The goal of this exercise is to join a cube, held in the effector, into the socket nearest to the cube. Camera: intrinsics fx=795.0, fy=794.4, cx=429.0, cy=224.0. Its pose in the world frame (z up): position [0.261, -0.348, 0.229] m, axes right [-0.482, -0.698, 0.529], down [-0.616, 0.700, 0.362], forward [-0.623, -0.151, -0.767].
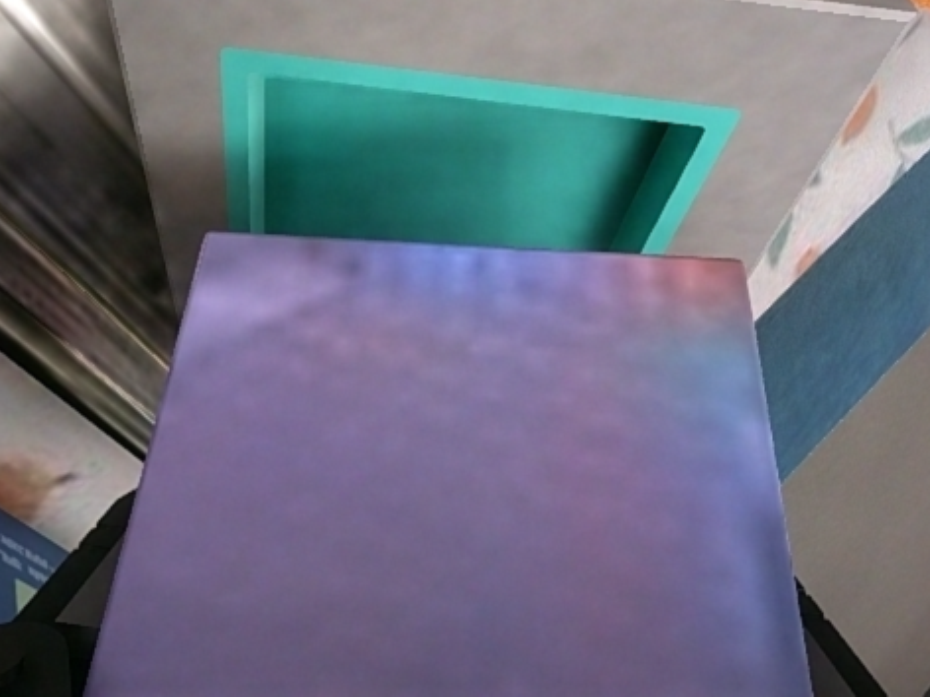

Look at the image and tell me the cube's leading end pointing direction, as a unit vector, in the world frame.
[0.17, -0.72, -0.67]
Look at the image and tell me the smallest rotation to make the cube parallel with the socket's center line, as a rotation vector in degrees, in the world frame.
[6, 7, -6]
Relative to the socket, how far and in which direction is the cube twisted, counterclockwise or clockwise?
It's twisted 5° counterclockwise.
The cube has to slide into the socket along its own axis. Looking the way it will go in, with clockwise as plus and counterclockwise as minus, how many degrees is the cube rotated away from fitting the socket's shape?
-5°
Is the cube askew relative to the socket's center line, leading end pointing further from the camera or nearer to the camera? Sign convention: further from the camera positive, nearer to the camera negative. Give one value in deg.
-11
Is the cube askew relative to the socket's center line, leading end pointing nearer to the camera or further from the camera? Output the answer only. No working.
Nearer
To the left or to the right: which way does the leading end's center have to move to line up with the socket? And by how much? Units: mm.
Left, 2.8 mm
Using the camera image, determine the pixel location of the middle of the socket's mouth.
(441, 249)
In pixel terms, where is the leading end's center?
(451, 347)
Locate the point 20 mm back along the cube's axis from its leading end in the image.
(445, 471)
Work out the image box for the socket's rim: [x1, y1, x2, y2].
[225, 69, 706, 373]
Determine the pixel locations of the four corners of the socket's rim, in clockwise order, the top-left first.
(225, 69), (706, 126), (590, 373), (253, 336)
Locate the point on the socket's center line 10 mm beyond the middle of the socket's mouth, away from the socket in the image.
(438, 293)
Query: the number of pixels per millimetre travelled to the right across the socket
5.5
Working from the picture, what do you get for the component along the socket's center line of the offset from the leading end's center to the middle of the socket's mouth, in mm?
21.3 mm
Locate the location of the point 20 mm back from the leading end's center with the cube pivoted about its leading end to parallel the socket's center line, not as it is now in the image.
(446, 462)
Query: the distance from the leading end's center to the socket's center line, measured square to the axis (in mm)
2.8 mm
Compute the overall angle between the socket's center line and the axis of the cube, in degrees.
11°
